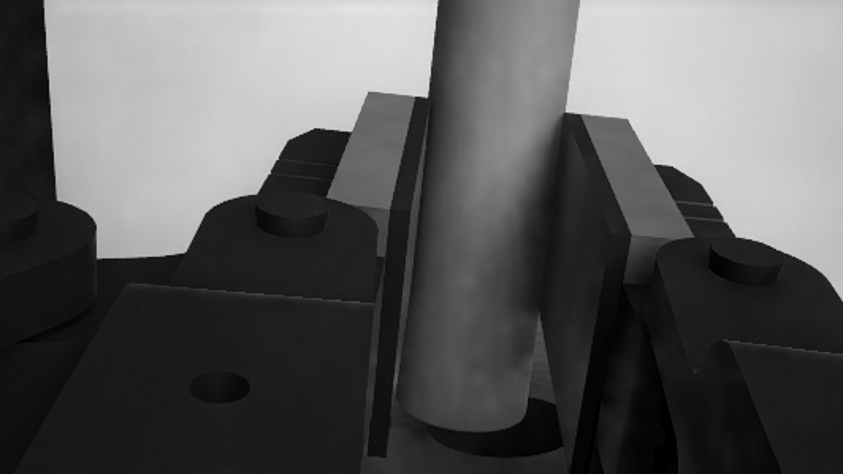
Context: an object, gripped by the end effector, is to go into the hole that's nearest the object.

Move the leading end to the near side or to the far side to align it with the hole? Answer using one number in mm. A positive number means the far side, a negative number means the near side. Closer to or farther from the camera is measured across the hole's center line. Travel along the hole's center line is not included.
-1
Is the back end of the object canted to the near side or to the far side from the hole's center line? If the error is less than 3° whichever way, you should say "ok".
ok
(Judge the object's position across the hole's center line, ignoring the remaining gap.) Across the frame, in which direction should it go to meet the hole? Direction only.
right
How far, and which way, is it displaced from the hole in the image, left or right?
5 mm left
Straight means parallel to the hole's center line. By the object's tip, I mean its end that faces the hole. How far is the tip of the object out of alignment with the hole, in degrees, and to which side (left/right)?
7 degrees, left
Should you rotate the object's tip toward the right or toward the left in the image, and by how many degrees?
Toward the right, 7°
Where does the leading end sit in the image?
x=460, y=408
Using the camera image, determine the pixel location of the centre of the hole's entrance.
x=502, y=423
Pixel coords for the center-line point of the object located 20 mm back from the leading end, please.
x=480, y=241
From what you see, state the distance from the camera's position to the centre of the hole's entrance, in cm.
12.6 cm
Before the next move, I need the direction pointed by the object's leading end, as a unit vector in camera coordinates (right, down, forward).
[-0.11, 0.97, 0.20]
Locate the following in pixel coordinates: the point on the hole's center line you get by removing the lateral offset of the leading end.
x=502, y=410
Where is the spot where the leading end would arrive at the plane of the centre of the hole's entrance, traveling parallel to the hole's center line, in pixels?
x=460, y=421
